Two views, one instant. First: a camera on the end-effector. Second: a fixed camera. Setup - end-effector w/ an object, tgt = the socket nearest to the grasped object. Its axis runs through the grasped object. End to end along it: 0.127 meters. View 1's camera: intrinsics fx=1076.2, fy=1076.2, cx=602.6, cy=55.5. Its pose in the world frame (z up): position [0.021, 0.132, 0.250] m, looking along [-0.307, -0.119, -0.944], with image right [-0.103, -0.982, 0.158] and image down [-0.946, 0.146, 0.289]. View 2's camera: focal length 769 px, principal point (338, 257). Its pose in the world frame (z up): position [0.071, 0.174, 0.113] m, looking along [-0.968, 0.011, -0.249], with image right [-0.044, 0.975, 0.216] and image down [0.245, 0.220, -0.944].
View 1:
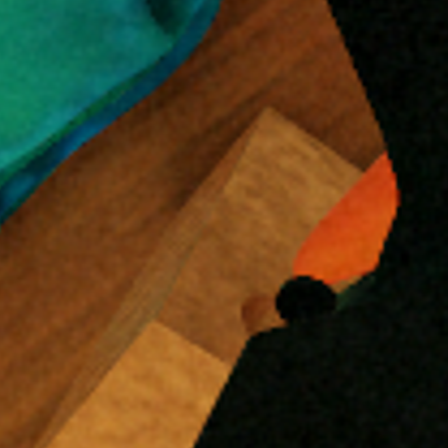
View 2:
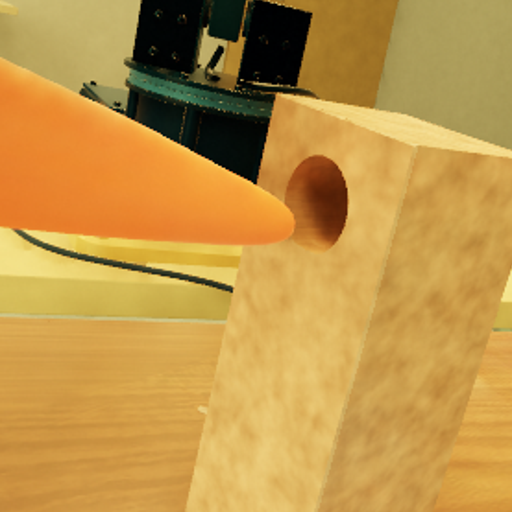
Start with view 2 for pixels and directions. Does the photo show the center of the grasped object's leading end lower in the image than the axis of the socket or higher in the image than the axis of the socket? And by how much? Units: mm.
lower, 4.4 mm
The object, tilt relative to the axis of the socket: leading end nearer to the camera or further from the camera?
nearer
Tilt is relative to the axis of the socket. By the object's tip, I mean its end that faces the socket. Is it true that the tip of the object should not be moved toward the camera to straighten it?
Yes
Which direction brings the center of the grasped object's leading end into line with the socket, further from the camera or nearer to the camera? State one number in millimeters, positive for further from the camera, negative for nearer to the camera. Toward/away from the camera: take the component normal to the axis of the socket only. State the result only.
3.4
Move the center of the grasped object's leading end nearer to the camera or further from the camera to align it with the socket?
further
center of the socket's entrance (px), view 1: (289, 335)
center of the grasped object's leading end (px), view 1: (299, 276)
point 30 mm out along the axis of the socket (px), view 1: (401, 203)
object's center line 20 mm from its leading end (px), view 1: (389, 212)
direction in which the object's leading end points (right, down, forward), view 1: [-0.80, 0.57, 0.20]
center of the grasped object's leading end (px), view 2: (292, 227)
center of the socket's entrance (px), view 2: (314, 204)
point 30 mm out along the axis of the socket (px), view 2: (175, 197)
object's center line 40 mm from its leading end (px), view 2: (70, 168)
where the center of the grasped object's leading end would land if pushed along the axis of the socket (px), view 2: (325, 228)
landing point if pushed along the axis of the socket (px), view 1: (269, 311)
